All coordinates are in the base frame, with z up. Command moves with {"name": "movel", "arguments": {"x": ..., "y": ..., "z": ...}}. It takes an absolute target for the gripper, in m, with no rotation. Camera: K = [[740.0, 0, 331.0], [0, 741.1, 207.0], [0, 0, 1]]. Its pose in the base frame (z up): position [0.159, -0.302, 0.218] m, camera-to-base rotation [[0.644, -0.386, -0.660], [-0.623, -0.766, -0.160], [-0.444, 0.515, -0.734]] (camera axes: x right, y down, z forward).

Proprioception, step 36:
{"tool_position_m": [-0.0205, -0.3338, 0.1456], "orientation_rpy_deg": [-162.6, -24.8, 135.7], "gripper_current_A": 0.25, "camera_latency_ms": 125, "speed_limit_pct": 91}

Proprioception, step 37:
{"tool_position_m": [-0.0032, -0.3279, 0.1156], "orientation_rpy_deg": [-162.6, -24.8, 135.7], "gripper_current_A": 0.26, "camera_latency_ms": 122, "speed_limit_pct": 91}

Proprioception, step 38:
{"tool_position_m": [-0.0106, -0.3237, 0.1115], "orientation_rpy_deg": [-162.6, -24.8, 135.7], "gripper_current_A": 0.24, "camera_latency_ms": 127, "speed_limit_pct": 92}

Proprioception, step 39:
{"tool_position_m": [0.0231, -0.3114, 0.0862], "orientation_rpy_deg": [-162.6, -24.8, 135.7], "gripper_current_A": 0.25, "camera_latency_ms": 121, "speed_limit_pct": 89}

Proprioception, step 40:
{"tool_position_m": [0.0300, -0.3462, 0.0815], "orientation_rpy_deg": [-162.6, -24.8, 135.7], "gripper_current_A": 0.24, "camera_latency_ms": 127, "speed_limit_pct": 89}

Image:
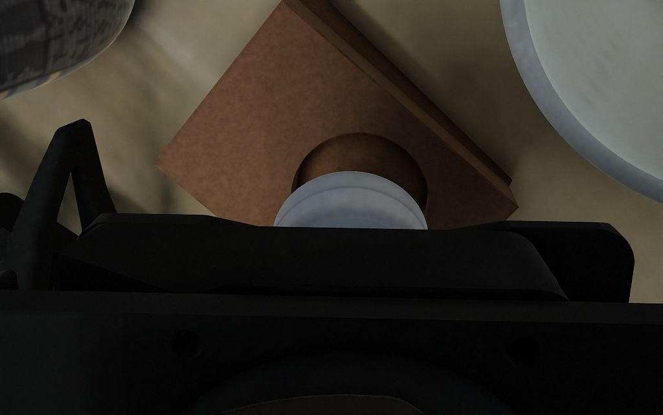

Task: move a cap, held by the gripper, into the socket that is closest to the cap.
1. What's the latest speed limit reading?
89%
